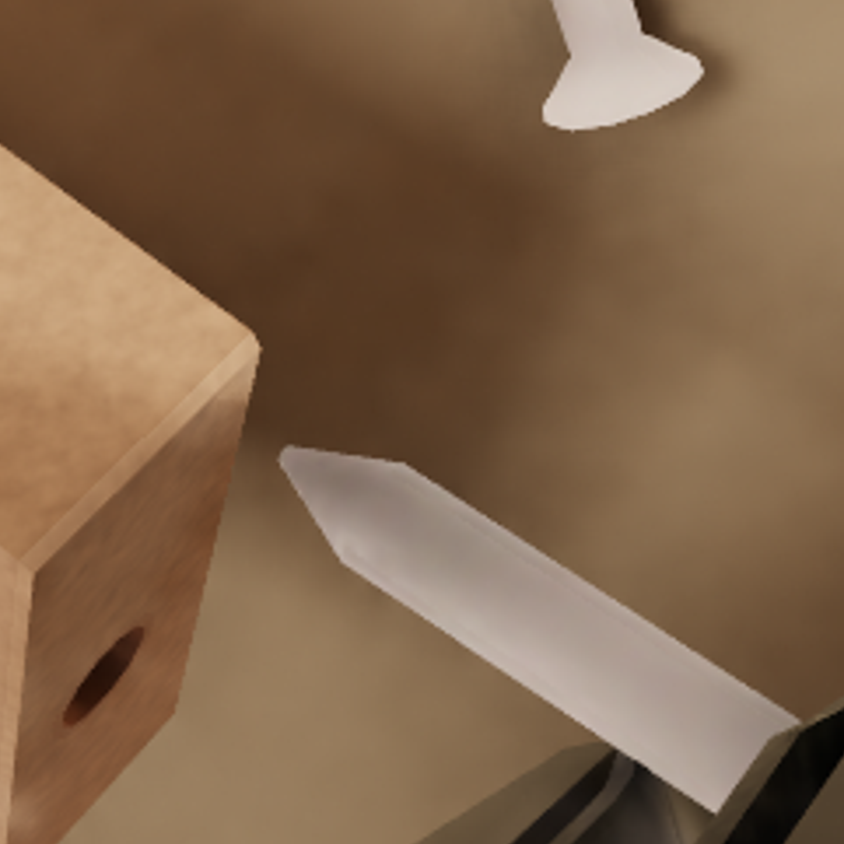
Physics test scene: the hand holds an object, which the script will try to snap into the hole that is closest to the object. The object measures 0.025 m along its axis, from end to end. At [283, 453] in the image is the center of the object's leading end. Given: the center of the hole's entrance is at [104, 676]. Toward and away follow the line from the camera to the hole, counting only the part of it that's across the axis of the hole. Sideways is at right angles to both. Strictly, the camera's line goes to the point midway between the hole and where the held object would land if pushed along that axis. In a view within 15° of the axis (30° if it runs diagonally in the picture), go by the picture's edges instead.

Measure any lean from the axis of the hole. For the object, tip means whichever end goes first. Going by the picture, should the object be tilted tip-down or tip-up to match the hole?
tip-up
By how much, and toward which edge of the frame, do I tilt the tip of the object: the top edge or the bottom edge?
3° toward the top edge
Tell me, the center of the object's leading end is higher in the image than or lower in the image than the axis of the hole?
Higher
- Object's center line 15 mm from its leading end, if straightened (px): [612, 703]
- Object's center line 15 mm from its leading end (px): [625, 679]
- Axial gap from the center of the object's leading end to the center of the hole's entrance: 2 mm
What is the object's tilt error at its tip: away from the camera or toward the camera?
The tip is off by 4° away from the camera.
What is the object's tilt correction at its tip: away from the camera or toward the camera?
The tip needs 4° toward the camera.
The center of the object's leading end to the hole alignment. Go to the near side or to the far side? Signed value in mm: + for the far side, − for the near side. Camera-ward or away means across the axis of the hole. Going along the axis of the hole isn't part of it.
9
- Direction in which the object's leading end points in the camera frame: [-0.81, -0.48, 0.34]
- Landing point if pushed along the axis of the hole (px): [237, 418]
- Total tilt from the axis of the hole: 5°
